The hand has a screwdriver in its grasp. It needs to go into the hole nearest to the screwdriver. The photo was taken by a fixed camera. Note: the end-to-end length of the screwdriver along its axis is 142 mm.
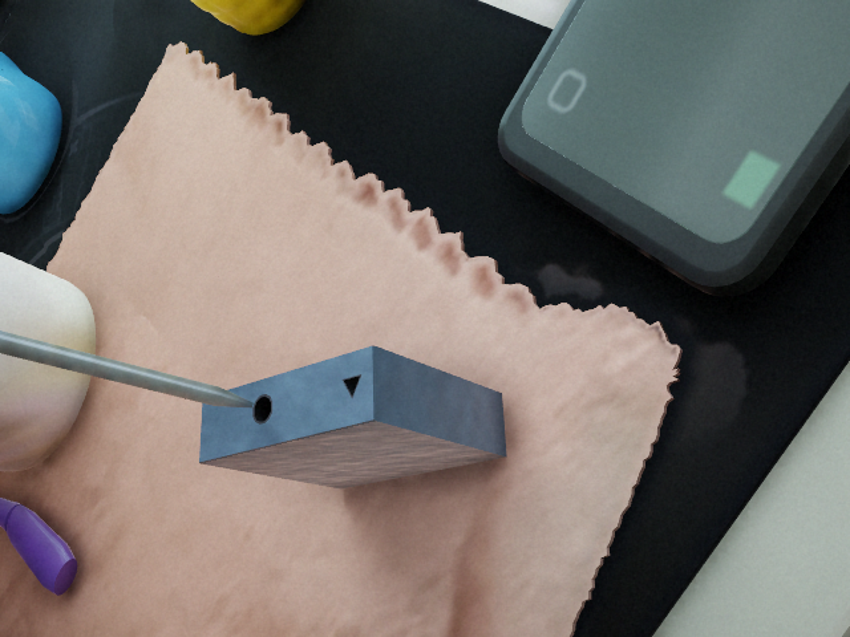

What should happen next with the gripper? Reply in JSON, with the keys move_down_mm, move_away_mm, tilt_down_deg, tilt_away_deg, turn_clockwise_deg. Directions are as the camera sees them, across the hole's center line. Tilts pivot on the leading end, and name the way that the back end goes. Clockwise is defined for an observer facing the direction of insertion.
{"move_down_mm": 0.3, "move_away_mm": 0.3, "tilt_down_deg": -1, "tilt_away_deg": -20, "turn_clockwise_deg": 0}
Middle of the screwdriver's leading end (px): (252, 405)
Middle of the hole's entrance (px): (262, 409)
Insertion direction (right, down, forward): [0.61, 0.27, 0.75]
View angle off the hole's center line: 49°
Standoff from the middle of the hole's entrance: 3 mm
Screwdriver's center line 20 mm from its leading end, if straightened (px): (172, 384)
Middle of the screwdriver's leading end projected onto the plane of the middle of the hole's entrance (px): (263, 408)
